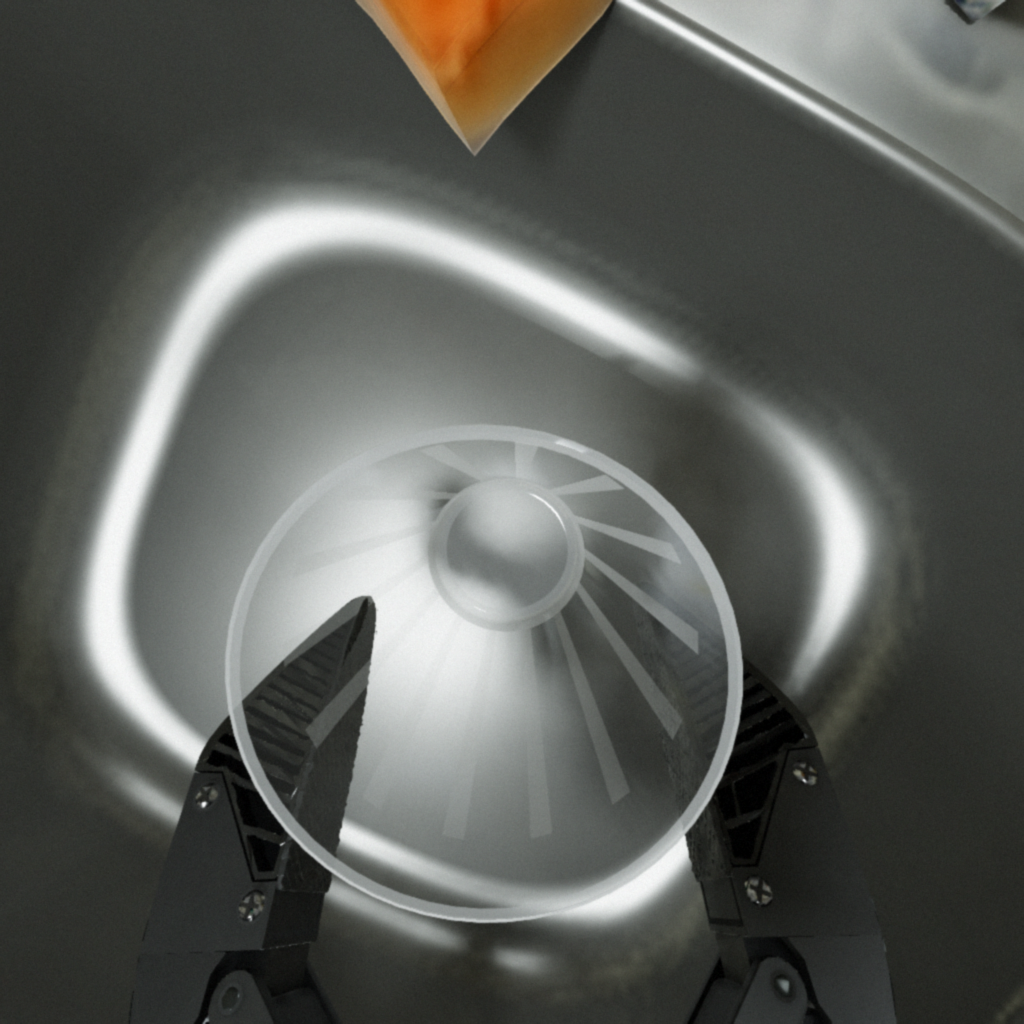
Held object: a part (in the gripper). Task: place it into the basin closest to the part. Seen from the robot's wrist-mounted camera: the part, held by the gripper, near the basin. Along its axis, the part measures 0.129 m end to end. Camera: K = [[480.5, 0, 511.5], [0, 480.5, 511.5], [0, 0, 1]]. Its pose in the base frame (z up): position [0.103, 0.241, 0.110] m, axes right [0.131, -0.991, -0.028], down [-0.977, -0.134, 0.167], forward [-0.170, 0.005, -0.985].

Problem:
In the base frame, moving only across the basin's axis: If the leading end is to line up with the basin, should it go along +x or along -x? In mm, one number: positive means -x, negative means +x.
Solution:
34
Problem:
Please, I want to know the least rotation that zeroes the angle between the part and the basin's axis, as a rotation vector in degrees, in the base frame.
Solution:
[0, -4, 0]
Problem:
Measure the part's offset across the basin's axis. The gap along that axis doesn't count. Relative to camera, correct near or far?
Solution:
Far
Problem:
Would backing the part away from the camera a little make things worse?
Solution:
No
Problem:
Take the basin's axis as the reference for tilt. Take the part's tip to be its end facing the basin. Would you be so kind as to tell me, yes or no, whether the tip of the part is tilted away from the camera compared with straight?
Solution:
Yes
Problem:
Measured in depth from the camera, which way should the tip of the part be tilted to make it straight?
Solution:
Toward the camera
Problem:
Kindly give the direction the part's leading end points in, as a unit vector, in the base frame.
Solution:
[-0.06, -0.01, -1.00]
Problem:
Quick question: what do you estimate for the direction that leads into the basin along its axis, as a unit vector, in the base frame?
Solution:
[0.00, 0.00, -1.00]
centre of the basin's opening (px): [451, 611]
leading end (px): [507, 550]
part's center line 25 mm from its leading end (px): [504, 562]
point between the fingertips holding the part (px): [501, 563]
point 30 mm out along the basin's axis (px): [440, 638]
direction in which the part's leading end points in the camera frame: [0.03, -0.10, 0.99]
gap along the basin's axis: 6 mm
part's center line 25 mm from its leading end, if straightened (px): [504, 566]
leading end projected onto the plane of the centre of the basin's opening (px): [507, 547]
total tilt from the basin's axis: 4°
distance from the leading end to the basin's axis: 40 mm
